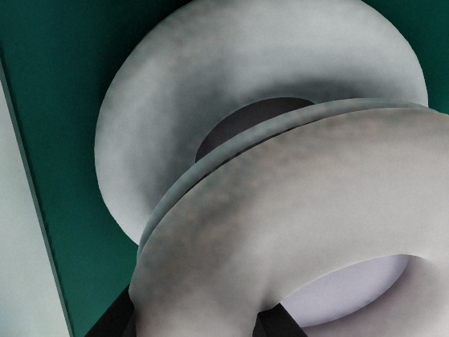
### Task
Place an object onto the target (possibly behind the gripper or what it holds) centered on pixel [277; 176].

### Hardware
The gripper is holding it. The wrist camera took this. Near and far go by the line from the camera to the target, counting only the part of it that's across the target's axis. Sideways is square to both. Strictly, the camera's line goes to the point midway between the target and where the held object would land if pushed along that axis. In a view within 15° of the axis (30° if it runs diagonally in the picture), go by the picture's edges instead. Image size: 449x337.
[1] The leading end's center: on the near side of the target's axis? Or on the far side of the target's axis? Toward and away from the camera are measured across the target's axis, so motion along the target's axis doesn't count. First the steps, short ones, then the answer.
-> Leading end at (309, 242), target at (277, 176)
Gap along the axis ≈ 18.1 mm
Pushed straight on, it lands at (285, 193)
Its miss has a component of 18.5 px to the far side
Scale that way ≈ 2.43 px/mm
Offset = 18.5 / 2.43 = 7.6 mm
=> Far side
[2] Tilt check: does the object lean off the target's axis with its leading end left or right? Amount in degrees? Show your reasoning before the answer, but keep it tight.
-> Leading end at (309, 242)
20 mm back along its center line: (343, 311)
If it were straight, that would be at (344, 310)
The difference has a component of 1.1 px left
At about 4.52 px/mm, that's 1.1 / 4.52 = 0.2 mm
Its tail end leans asin(0.2 / 20) = 1° that way, so its leading end points right
=> 1 degree right
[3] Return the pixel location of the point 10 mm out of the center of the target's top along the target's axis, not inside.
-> (290, 202)
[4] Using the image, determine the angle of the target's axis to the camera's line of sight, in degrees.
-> 47
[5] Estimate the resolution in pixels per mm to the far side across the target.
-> 2.5
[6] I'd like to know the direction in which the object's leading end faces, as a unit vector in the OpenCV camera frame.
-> [-0.19, -0.62, 0.77]
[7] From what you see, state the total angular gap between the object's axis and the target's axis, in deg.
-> 1
